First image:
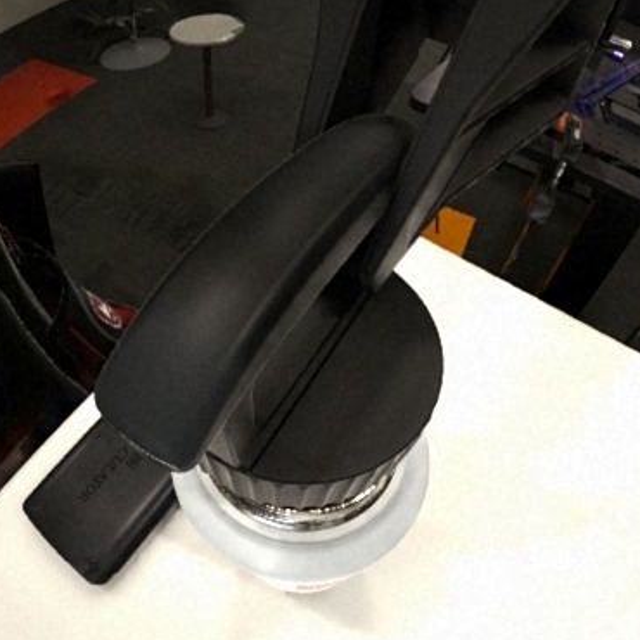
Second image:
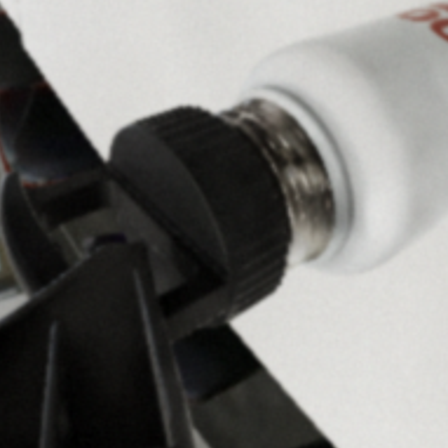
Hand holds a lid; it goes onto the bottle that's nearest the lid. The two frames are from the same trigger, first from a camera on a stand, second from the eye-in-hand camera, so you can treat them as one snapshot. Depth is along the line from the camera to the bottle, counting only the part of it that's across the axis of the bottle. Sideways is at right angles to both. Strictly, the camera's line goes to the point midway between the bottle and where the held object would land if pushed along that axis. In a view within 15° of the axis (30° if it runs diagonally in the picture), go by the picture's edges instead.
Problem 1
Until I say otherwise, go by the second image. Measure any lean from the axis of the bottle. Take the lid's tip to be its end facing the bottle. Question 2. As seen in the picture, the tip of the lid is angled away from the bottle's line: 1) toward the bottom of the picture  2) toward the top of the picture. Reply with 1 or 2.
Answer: 2

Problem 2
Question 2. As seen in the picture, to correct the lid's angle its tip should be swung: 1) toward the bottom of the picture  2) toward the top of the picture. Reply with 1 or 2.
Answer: 1

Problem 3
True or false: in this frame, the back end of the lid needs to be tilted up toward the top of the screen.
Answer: True

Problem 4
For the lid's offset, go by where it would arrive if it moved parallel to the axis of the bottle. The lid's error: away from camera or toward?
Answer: Toward the camera.

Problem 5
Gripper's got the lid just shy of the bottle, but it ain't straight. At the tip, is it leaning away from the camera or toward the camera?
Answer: Away

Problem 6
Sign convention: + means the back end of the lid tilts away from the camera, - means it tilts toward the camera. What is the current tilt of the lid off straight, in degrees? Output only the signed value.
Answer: -3
